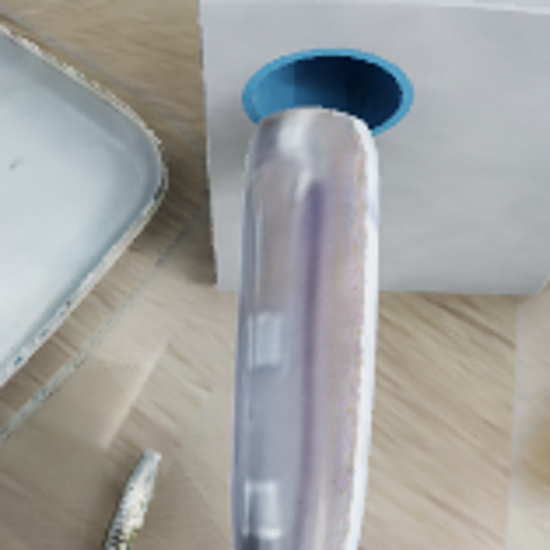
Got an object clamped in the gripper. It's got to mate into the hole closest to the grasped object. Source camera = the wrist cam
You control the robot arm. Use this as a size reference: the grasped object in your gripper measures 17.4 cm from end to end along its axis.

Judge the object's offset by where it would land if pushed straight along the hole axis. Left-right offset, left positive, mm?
2 mm
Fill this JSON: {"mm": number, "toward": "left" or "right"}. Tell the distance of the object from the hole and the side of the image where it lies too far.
{"mm": 2, "toward": "left"}
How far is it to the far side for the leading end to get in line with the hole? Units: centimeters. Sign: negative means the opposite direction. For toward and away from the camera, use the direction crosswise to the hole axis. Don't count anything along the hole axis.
0.0
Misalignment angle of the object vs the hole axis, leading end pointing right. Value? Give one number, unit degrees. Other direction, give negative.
5
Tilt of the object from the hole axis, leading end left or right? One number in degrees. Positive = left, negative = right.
-5
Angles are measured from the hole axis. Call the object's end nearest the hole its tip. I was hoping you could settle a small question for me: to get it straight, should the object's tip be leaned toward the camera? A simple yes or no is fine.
No
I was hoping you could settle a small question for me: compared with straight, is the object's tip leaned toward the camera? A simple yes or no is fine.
Yes
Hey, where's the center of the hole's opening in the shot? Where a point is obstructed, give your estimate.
(328, 99)
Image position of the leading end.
(313, 122)
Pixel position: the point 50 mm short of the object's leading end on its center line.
(298, 502)
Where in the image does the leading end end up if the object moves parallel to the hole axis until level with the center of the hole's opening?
(311, 100)
